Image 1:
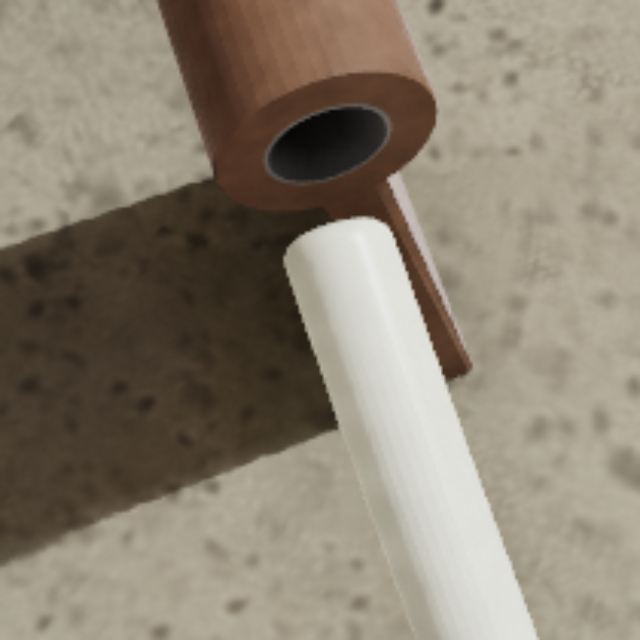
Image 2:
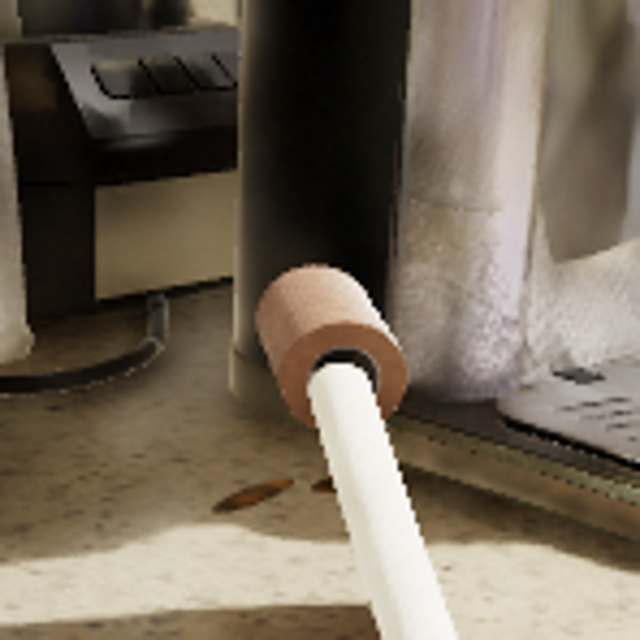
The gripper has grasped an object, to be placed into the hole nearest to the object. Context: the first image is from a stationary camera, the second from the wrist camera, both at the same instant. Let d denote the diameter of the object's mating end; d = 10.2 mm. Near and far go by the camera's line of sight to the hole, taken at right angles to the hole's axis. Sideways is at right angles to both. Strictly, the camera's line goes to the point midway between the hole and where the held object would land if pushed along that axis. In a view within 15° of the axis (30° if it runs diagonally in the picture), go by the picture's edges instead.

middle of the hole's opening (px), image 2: (344, 378)
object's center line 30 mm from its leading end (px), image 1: (438, 553)
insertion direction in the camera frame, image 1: [-0.29, -0.88, 0.38]
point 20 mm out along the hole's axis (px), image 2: (362, 414)
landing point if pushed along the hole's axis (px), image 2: (329, 366)
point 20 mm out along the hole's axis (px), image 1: (395, 331)
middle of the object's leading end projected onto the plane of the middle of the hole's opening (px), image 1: (299, 139)
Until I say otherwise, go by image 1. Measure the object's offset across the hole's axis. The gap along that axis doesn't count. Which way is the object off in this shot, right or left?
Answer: It's off to the left.
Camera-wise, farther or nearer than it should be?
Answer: Nearer
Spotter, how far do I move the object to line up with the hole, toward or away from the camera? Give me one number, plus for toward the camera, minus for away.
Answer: -3 mm
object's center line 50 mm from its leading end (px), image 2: (387, 570)
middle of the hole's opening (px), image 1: (327, 145)
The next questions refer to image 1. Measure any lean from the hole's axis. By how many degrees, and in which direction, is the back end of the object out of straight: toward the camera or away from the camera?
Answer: 16.5°, away from the camera
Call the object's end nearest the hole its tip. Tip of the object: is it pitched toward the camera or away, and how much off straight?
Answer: Toward, 16.5°
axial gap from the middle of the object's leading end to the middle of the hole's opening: 10 mm
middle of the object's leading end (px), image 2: (337, 383)
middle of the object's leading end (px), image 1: (331, 230)
